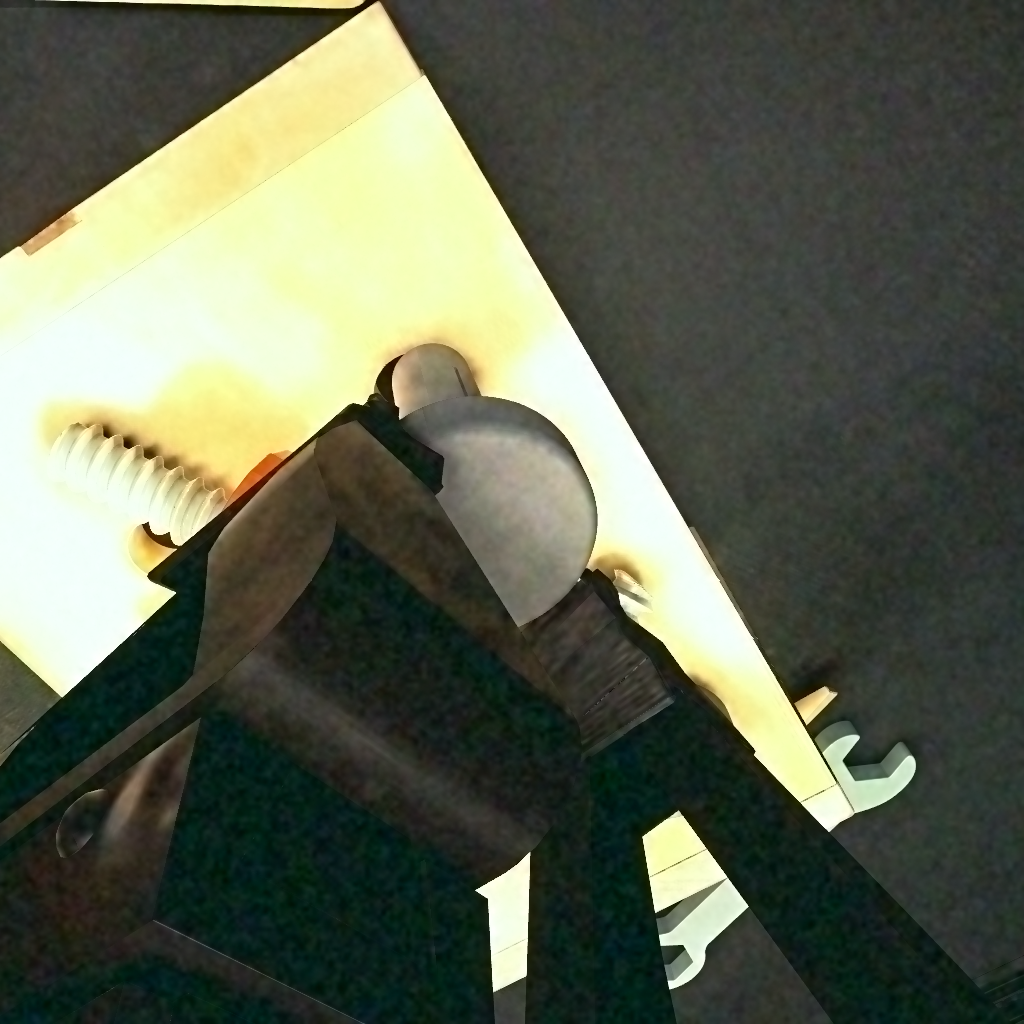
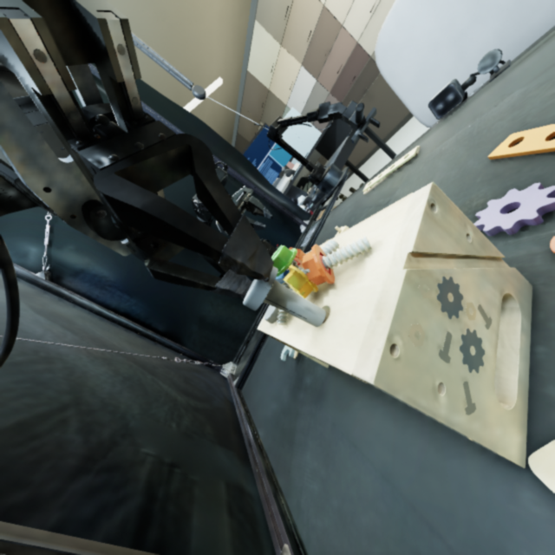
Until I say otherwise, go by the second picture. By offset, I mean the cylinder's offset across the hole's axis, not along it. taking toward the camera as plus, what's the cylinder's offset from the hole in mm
+2.7 mm
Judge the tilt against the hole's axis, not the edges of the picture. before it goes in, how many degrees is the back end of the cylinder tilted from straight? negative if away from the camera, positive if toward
-3°
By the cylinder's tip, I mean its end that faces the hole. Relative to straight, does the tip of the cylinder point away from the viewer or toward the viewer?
toward
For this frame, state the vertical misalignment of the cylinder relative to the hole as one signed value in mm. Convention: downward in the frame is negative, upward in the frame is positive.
-3.1 mm
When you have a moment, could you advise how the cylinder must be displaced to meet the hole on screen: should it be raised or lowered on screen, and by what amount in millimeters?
Raised, 3.1 mm
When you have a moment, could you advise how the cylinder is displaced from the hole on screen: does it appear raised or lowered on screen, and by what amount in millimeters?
Lowered, 3.1 mm
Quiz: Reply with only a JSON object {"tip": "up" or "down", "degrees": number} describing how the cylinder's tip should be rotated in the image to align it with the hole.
{"tip": "down", "degrees": 3}
